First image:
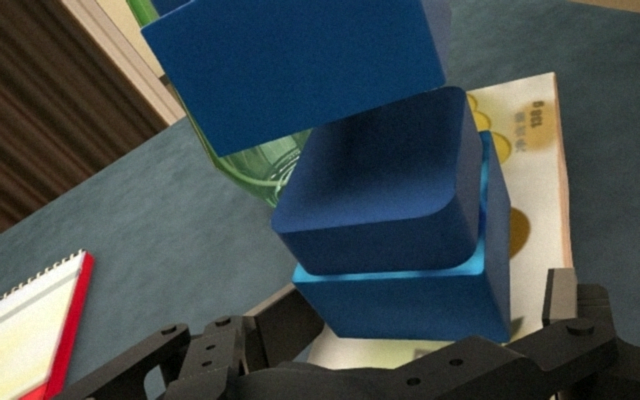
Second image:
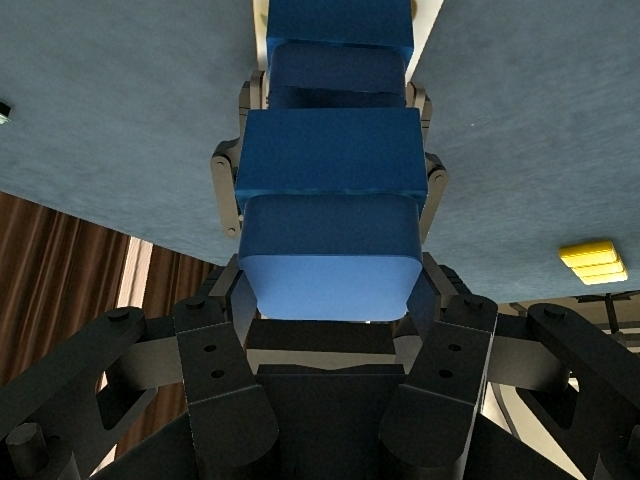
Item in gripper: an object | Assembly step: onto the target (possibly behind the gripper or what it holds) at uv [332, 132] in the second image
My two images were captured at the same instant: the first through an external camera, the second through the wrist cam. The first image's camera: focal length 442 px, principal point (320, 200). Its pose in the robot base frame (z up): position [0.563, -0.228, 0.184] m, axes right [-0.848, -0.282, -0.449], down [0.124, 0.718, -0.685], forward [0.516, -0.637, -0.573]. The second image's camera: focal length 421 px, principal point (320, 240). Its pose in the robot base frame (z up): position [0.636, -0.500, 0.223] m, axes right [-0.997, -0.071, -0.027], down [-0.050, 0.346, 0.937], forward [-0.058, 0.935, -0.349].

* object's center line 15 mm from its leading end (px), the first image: (323, 31)
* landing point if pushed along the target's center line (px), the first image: (372, 137)
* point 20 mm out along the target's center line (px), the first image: (341, 104)
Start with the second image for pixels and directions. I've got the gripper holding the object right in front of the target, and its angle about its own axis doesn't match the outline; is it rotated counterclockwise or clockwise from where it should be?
It's rotated 6° counterclockwise from where it should be.
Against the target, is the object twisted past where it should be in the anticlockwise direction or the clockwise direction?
anticlockwise
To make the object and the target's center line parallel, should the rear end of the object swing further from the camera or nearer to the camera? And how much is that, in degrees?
further, 9°
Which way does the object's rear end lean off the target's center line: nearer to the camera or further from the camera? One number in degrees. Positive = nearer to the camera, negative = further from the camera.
9
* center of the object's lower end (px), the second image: (333, 165)
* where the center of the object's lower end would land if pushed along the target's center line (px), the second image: (334, 120)
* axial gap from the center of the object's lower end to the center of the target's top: 2.30 cm
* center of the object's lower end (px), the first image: (344, 79)
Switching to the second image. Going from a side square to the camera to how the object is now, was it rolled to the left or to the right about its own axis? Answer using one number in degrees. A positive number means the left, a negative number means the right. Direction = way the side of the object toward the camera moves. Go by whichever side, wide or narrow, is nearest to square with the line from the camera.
2
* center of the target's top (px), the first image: (367, 155)
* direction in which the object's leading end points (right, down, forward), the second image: [0.03, -0.87, 0.50]
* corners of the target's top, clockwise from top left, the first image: (314, 120), (468, 79), (453, 212), (261, 234)
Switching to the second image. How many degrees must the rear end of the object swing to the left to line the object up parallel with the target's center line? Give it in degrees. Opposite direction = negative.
0
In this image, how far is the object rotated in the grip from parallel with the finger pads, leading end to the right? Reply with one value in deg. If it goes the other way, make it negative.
2
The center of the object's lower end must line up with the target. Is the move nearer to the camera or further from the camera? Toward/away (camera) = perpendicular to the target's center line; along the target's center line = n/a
further
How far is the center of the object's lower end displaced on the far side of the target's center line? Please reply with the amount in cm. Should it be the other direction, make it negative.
-0.91
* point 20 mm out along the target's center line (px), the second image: (332, 169)
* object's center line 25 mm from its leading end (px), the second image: (332, 213)
